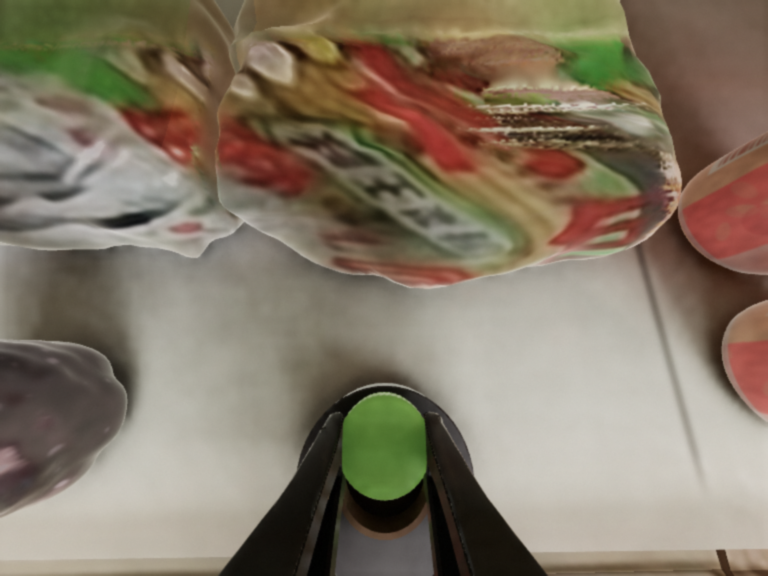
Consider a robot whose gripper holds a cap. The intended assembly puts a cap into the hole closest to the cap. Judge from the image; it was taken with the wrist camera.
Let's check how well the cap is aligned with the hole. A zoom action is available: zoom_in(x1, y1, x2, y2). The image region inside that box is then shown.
zoom_in(200, 266, 510, 576)
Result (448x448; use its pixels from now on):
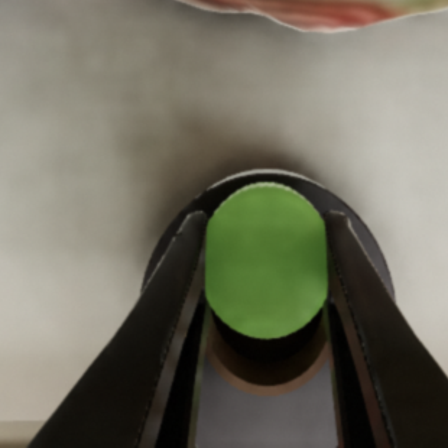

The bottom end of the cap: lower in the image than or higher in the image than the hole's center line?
Higher

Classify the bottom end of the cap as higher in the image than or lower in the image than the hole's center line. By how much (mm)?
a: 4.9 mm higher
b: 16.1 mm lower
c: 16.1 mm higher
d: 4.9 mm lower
c

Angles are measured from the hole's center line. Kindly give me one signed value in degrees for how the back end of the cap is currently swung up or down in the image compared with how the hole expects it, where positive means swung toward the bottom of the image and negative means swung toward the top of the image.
-3°

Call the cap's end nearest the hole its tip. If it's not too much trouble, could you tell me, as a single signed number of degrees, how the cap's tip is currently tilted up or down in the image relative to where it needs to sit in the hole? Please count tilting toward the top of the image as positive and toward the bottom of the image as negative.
-3°

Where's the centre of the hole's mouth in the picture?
(267,310)

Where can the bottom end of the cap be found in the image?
(266,244)

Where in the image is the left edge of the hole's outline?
(204,310)

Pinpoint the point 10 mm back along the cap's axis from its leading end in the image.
(266,251)

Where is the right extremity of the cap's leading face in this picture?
(324,244)

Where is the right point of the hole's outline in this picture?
(331,310)

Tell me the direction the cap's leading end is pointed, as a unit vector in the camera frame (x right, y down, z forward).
[0.00, 0.32, 0.95]

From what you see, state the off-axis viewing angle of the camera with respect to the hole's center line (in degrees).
18

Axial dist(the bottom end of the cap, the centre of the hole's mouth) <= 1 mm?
No

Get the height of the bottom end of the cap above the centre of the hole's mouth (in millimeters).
4.7

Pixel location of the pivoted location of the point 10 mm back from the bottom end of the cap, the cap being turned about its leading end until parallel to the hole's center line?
(266,254)
